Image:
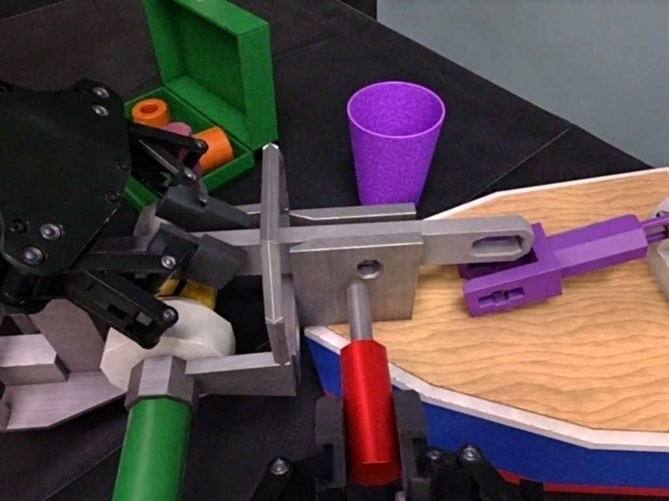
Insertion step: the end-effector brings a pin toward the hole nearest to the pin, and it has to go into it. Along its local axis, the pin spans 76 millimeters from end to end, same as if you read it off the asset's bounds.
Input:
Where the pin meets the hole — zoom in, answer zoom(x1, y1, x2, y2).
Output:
zoom(300, 230, 410, 340)
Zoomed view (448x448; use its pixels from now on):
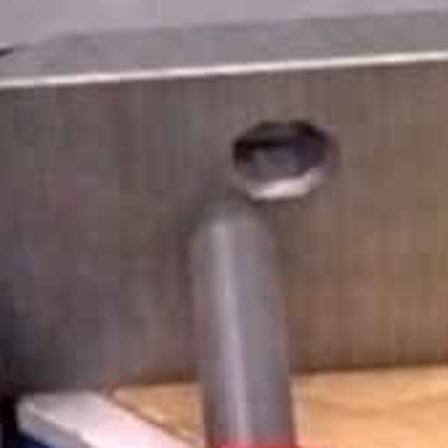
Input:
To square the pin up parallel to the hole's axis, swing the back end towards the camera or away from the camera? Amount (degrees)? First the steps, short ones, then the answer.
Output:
If it were straight, the pin would be seen about 52° from end-on
It's seen about 48° from end-on
Its back end leans 52 - 48 = 4° towards the camera, so its leading end points away from the camera
Final answer: Away, 4°
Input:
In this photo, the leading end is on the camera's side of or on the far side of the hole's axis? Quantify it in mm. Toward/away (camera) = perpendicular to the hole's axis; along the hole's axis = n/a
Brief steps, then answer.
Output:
Leading end at [228, 212], hole at [281, 158]
Gap along the axis ≈ 2.3 mm
Pushed straight in, it lands at [226, 193]
Its miss has a component of 28.6 px away from the camera
Scale that way ≈ 6.45 px/mm
Offset = 28.6 / 6.45 = 4.4 mm
Final answer: Far side, 4.4 mm
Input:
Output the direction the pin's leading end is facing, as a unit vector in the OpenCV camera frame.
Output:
[-0.04, -0.70, 0.71]
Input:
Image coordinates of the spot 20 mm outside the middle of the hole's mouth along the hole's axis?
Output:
[304, 331]
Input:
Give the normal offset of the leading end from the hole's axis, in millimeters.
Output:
7.2 mm
